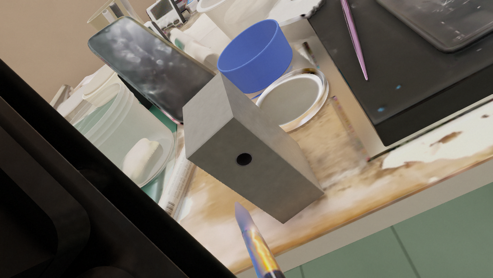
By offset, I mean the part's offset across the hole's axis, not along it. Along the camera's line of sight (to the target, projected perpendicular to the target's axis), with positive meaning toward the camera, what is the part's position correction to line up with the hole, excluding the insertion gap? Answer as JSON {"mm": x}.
{"mm": 2}
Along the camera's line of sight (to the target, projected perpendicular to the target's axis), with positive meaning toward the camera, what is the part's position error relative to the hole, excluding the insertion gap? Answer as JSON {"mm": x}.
{"mm": -2}
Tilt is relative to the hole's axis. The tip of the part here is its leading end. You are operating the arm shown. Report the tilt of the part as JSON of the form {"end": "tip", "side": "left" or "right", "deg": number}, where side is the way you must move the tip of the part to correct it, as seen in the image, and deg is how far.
{"end": "tip", "side": "right", "deg": 8}
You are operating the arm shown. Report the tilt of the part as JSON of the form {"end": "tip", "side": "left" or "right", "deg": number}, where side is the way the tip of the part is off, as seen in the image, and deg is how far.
{"end": "tip", "side": "left", "deg": 8}
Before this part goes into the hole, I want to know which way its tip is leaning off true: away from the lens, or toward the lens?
Away from the lens
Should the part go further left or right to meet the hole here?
right
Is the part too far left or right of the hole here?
left
